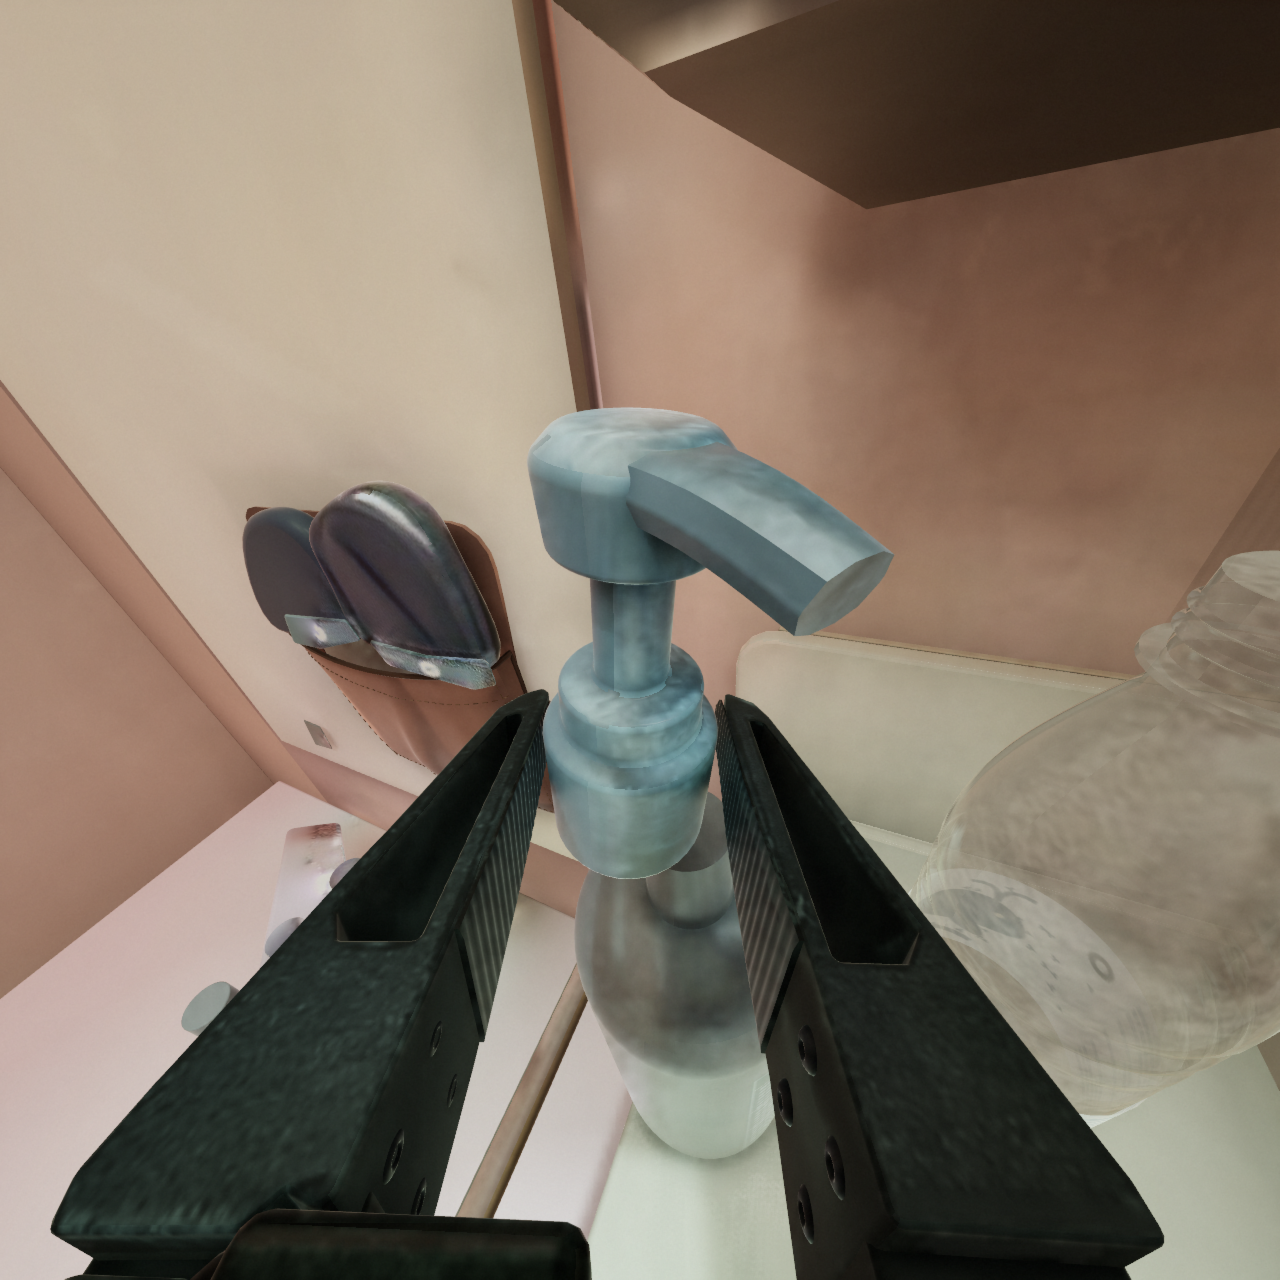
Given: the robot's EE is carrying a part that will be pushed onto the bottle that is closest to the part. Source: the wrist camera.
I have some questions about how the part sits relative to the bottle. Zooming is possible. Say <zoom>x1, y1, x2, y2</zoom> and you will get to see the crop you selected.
<zoom>220, 330, 1010, 1120</zoom>
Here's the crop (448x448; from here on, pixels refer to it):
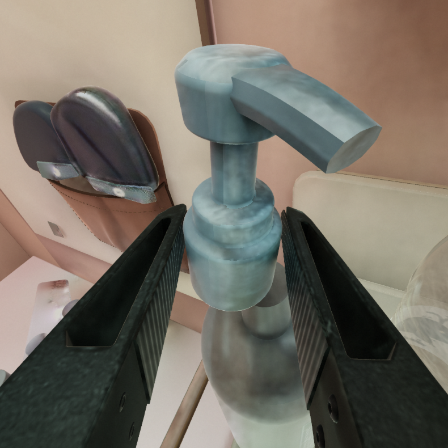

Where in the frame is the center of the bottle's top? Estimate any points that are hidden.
(263, 280)

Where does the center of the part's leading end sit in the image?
(232, 270)

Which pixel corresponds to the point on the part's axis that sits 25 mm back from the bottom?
(232, 221)

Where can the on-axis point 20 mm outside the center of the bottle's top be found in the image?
(261, 251)

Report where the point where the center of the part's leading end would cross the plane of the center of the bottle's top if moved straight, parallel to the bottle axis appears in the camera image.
(238, 305)

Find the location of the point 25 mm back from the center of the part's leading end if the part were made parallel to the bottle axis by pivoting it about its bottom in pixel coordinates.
(222, 219)

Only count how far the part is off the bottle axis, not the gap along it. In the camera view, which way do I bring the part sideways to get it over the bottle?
To the right

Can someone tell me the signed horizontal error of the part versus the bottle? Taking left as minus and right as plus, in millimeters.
-11.9 mm

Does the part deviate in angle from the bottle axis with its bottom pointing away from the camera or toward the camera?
Away

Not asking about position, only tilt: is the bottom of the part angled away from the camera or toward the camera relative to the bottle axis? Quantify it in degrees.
3° away

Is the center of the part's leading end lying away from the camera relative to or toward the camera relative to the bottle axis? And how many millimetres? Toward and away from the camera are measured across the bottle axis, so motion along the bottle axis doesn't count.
9.7 mm toward

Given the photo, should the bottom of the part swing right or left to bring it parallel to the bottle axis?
Right

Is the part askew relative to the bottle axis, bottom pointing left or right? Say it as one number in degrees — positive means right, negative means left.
-7

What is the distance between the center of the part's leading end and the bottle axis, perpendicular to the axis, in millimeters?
15.4
